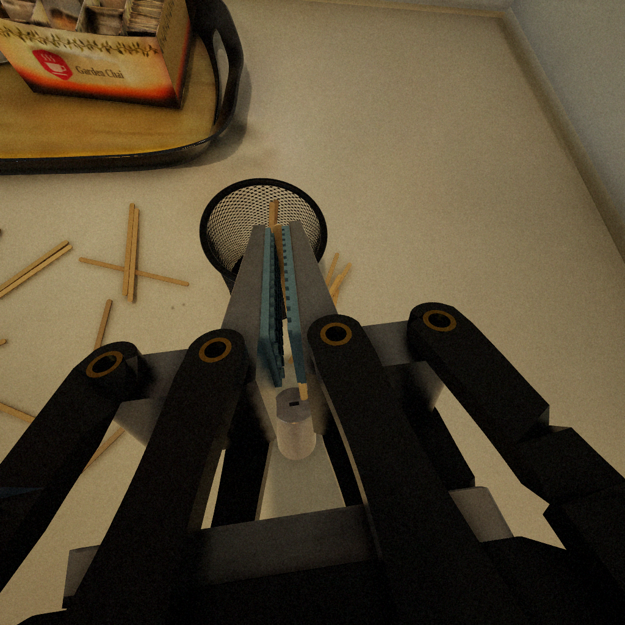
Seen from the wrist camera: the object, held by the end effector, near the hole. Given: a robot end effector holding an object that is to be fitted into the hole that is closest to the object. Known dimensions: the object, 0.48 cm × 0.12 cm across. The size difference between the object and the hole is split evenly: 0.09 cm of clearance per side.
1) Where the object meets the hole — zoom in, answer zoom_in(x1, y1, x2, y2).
zoom_in(270, 350, 370, 450)
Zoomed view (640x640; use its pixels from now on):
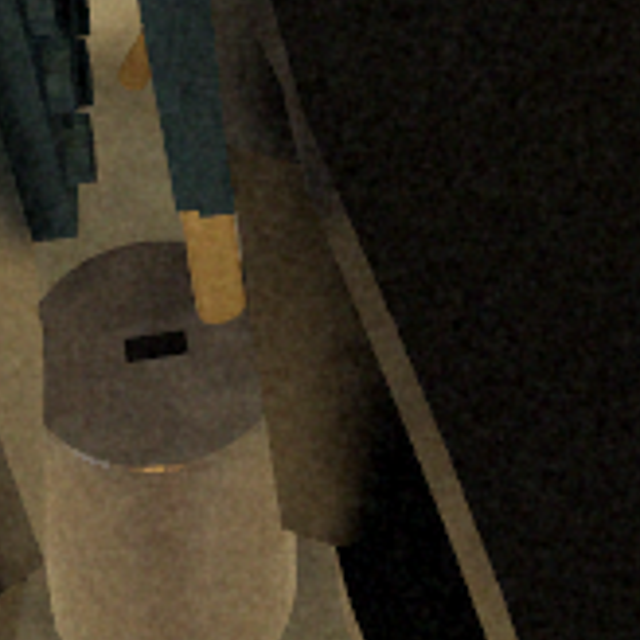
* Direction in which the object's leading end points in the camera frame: [0.08, 0.82, 0.56]
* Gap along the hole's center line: 12.5 mm
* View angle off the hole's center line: 37.8°
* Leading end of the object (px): (222, 318)
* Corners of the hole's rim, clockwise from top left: (123, 339), (185, 329), (189, 353), (126, 363)
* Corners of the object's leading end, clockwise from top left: (199, 319), (243, 306), (246, 316), (202, 329)
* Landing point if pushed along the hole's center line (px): (226, 397)
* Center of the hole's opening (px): (156, 346)
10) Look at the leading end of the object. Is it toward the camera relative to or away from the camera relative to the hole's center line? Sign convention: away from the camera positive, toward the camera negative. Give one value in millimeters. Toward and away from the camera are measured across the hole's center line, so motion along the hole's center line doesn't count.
-7.0
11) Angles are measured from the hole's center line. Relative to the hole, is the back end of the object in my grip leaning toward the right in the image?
No
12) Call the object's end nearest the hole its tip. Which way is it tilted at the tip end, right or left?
right
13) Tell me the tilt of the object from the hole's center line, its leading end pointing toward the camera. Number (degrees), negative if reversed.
-0.8
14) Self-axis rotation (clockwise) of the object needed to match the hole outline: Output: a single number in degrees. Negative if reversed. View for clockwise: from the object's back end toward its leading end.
5.7
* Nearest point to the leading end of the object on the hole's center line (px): (150, 267)
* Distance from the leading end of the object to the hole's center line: 9.9 mm
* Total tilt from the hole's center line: 4.3°
